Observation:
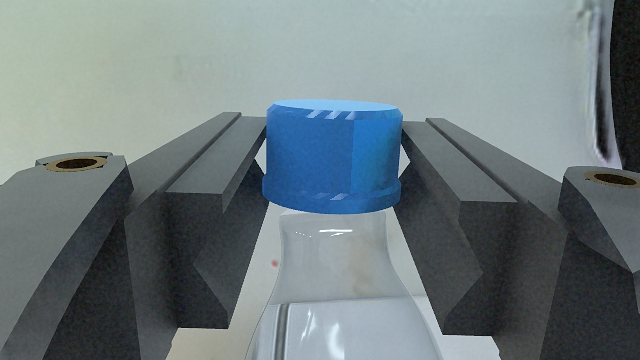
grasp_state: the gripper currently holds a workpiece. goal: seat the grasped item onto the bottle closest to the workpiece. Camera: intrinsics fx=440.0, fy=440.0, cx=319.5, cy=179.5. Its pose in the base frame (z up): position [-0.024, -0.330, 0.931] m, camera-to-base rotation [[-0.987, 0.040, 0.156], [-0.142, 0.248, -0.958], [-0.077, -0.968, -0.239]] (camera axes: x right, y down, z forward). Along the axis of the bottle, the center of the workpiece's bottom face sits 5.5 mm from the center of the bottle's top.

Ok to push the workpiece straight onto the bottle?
No. Tilt the workpiece's upper end 6° left, pivoting on its lower end. Then push it straight on.
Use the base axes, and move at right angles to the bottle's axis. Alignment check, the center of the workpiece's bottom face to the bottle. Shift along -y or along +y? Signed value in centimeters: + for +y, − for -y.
+0.05
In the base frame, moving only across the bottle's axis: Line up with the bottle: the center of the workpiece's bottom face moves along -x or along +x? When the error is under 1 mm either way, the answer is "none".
none
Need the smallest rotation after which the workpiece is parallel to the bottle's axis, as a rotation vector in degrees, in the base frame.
[0, 6, 0]
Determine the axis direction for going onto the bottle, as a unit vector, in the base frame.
[0.00, 0.00, -1.00]
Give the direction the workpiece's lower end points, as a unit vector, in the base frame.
[0.11, 0.00, -0.99]
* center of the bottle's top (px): (332, 214)
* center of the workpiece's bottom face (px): (331, 192)
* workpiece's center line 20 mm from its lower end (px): (334, 108)
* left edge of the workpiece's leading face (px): (262, 189)
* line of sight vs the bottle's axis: 72°
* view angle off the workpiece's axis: 74°
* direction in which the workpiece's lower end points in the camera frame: [-0.03, 0.97, 0.26]
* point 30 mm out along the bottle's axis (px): (322, 88)
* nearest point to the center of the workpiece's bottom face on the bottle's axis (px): (330, 192)
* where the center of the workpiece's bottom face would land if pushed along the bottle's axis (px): (332, 214)
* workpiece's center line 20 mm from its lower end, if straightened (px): (324, 108)
